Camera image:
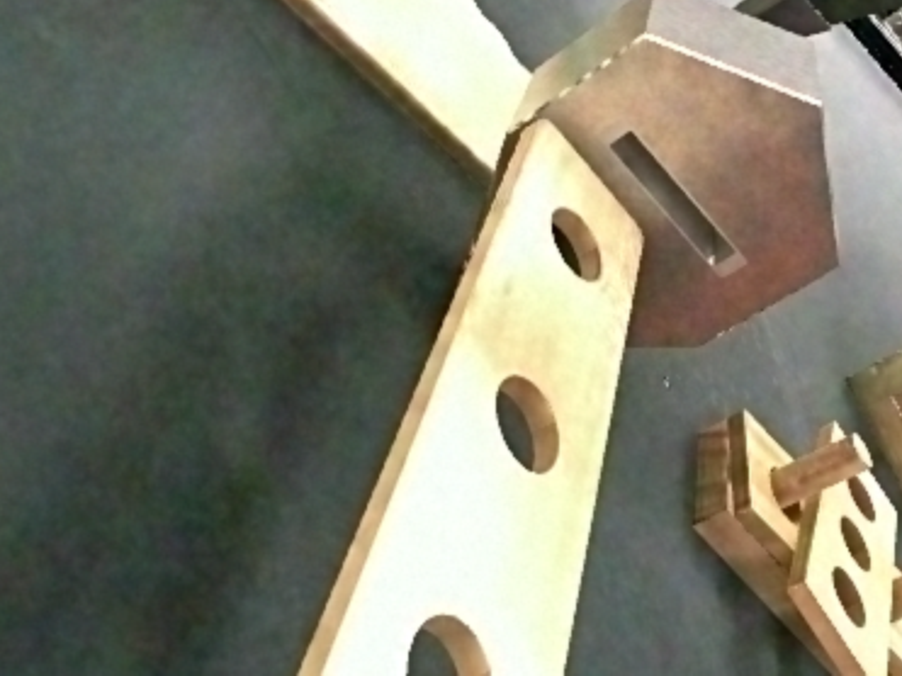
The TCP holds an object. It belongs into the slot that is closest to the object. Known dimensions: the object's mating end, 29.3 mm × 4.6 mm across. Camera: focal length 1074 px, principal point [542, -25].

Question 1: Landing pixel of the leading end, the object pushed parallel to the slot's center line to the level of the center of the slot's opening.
[587, 172]
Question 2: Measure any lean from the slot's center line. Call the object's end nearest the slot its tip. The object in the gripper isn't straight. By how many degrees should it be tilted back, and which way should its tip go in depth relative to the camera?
3°, tip away from the camera
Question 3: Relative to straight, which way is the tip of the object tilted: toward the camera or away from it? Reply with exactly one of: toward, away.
toward
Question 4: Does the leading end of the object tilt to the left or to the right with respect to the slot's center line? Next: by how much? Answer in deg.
0°
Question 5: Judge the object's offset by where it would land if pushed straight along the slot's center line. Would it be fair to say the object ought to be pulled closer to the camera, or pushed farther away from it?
pushed
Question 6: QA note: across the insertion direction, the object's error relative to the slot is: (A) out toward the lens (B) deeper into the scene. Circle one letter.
A
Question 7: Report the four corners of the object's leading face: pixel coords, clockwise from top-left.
[525, 126], [545, 113], [644, 231], [624, 242]
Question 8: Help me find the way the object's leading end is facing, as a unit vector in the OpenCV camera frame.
[0.19, -0.38, 0.90]
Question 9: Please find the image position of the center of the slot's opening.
[672, 199]
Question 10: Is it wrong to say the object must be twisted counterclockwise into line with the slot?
No
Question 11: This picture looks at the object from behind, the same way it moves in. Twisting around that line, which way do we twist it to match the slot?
Counterclockwise.
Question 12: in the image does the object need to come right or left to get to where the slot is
right
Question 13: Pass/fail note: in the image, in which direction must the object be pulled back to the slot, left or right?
Right
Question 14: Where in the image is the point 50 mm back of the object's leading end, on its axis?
[526, 384]
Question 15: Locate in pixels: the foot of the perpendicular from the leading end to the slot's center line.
[672, 206]
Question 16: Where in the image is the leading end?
[585, 179]
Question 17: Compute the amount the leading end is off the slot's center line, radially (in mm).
15.8 mm
